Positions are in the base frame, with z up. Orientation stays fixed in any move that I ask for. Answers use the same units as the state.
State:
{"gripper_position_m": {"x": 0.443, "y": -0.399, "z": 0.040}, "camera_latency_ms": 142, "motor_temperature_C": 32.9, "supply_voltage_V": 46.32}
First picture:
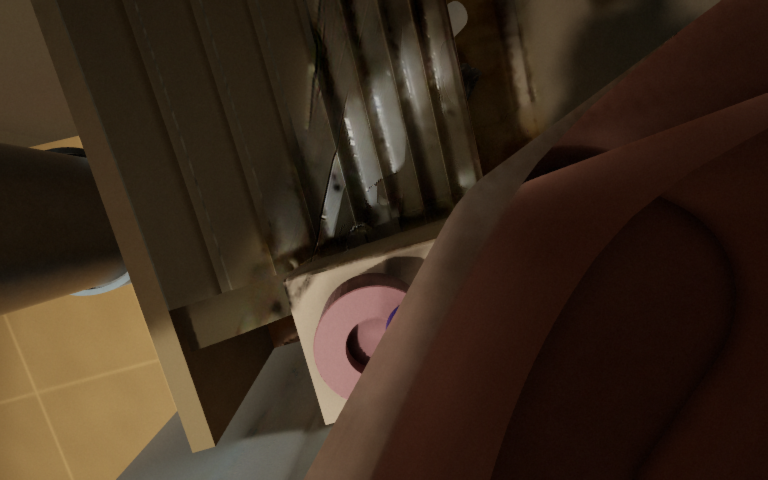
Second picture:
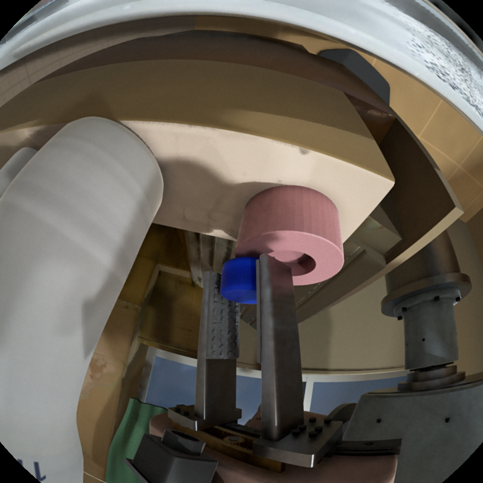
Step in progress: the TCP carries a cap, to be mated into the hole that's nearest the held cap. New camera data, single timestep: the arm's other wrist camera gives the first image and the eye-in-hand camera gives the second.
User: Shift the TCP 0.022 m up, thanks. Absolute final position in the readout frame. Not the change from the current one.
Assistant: {"x": 0.443, "y": -0.399, "z": 0.062}
